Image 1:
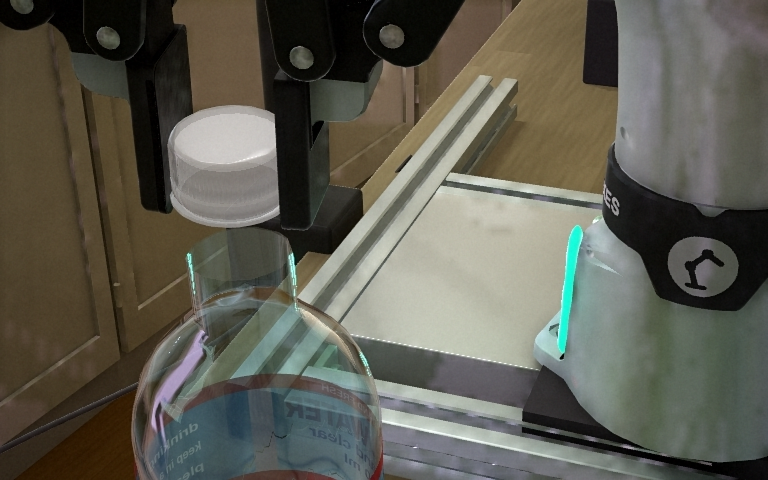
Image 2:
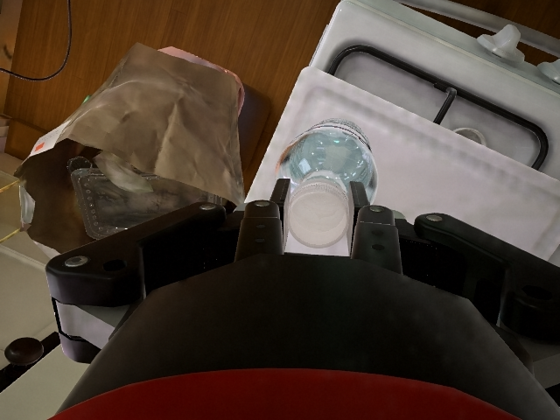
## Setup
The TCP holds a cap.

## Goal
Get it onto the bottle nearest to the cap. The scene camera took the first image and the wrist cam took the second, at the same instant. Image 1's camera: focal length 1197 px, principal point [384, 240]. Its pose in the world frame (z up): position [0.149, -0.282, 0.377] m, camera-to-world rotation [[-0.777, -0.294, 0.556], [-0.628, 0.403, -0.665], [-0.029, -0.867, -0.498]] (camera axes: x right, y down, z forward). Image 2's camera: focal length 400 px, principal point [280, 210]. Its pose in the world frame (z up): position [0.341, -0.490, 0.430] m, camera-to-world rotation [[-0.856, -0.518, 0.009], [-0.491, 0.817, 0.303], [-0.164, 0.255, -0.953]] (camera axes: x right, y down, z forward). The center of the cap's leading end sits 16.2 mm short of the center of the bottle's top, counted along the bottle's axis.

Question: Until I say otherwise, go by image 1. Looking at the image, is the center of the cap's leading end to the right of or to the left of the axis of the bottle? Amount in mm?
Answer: 0 mm

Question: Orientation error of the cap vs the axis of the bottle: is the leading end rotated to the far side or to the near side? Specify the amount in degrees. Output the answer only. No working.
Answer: Far side, 7 degrees

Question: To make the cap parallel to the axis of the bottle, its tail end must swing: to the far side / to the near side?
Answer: Far side
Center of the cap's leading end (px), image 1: [233, 190]
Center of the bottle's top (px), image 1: [239, 252]
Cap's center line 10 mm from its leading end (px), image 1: [230, 153]
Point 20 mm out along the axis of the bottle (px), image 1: [231, 175]
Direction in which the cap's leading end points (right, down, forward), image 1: [0.00, 0.80, 0.60]
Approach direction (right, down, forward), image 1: [0.03, 0.87, 0.50]
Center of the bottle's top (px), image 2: [320, 200]
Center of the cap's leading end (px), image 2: [318, 208]
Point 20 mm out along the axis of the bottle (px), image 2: [317, 210]
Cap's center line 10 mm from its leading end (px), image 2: [317, 216]
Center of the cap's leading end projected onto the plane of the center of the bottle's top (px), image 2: [320, 200]
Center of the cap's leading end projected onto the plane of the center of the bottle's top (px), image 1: [240, 253]
